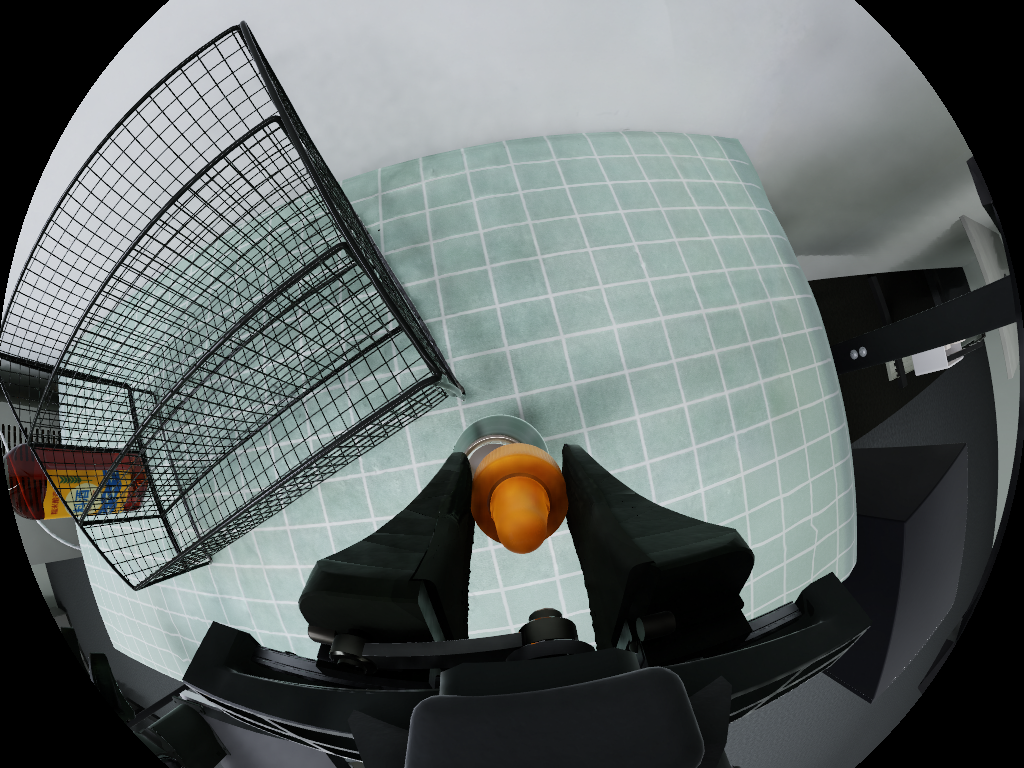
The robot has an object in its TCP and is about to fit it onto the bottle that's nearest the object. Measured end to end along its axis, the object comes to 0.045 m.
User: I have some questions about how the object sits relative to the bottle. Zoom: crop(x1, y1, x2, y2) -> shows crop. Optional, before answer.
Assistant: crop(440, 380, 610, 550)
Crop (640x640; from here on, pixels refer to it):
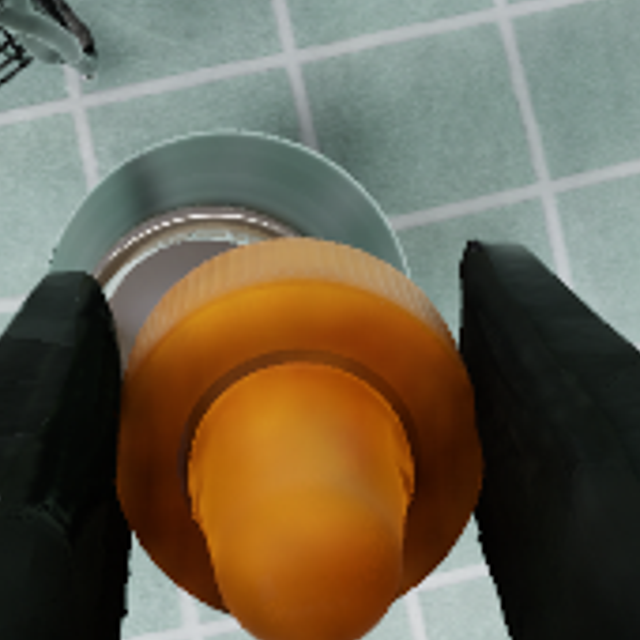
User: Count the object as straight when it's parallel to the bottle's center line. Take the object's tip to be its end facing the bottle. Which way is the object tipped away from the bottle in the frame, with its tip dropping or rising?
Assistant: rising
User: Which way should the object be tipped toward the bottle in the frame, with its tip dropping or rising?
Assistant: dropping
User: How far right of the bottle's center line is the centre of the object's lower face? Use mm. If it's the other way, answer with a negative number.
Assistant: 8.7
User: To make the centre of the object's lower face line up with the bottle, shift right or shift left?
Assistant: Left
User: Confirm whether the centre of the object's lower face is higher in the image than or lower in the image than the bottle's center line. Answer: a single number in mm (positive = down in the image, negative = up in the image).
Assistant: 2.6
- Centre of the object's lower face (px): [294, 404]
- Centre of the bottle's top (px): [211, 351]
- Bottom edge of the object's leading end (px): [293, 560]
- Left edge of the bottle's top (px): [93, 349]
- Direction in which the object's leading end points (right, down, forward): [-0.01, 0.02, 1.00]
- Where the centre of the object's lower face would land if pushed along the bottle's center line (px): [290, 374]
